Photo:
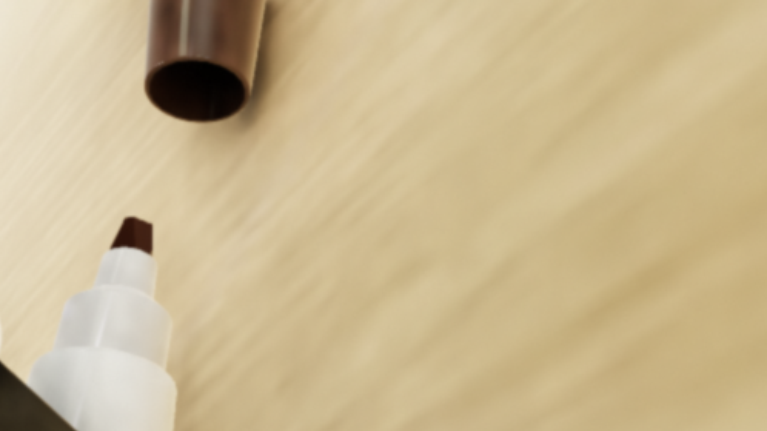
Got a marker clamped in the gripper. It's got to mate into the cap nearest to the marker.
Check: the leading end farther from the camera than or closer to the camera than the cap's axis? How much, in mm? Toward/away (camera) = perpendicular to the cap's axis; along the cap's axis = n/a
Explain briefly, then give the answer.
Leading end at (142, 216), cap at (197, 91)
Gap along the axis ≈ 22.5 mm
Pushed straight in, it lands at (162, 76)
Its miss has a component of 10.8 px closer to the camera
Scale that way ≈ 4.38 px/mm
Offset = 10.8 / 4.38 = 2.5 mm
Answer: Closer, 2.5 mm
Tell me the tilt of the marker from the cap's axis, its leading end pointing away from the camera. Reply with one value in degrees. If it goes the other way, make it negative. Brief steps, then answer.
Leading end at (142, 216)
20 mm back along its center line: (108, 375)
If it were straight, that would be at (118, 378)
The difference has a component of 1.5 px closer to the camera
At about 3.59 px/mm, that's 1.5 / 3.59 = 0.4 mm
Its back end leans asin(0.4 / 20) = 1° that way, so its leading end points farther from the camera
Answer: 1
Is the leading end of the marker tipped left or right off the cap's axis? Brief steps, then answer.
Leading end at (142, 216)
20 mm back along its center line: (108, 375)
If it were straight, that would be at (118, 378)
The difference has a component of 10.2 px left
At about 9.24 px/mm, that's 10.2 / 9.24 = 1.1 mm
Its back end leans asin(1.1 / 20) = 3° that way, so its leading end points right
Answer: Right
